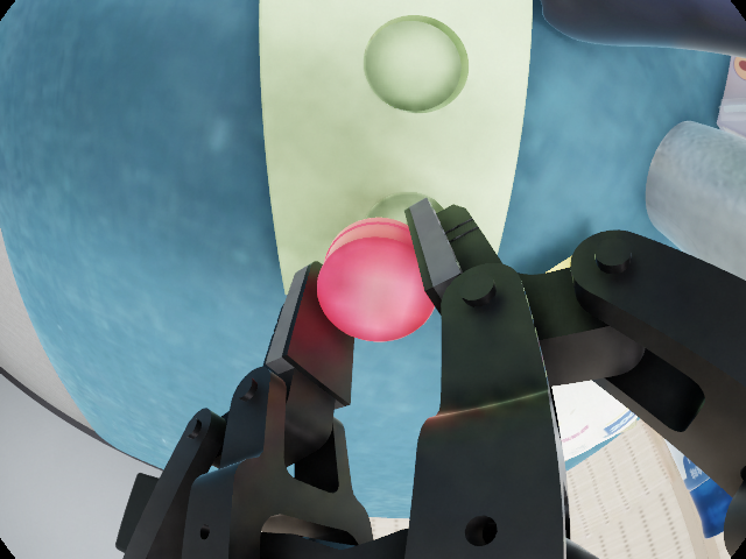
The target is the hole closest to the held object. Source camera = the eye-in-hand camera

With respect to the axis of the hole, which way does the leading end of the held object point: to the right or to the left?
Right
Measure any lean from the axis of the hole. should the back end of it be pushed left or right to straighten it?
right
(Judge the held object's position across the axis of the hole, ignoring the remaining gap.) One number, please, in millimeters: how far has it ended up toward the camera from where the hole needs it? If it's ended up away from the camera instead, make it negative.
+4 mm
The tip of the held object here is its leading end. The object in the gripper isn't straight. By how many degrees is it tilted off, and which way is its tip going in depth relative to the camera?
6°, tip away from the camera
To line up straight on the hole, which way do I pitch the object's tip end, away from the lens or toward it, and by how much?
Toward the lens, 6°
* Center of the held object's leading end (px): (379, 268)
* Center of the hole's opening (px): (406, 234)
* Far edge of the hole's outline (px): (411, 271)
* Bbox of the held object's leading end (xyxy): [326, 217, 433, 313]
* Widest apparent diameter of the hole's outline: 89 px
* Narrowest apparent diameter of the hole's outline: 79 px
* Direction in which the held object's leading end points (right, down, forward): [0.07, -0.48, 0.87]
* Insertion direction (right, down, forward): [-0.01, -0.57, 0.82]
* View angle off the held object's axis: 27 degrees
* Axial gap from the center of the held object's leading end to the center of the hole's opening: 26 mm
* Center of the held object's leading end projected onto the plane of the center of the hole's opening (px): (377, 228)
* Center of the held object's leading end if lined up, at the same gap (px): (416, 275)
